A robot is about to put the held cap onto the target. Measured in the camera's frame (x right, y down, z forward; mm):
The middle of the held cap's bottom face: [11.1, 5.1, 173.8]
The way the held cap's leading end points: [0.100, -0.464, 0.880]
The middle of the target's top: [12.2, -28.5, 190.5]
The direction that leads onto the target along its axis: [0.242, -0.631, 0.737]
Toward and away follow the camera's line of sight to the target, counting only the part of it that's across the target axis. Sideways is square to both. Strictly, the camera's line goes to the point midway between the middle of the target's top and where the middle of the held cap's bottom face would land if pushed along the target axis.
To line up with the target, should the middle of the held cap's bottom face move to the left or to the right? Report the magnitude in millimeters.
10 mm left

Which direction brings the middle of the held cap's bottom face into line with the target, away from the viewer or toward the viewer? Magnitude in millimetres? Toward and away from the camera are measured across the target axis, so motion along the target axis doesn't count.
13 mm toward

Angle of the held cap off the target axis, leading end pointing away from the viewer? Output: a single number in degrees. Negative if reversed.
14
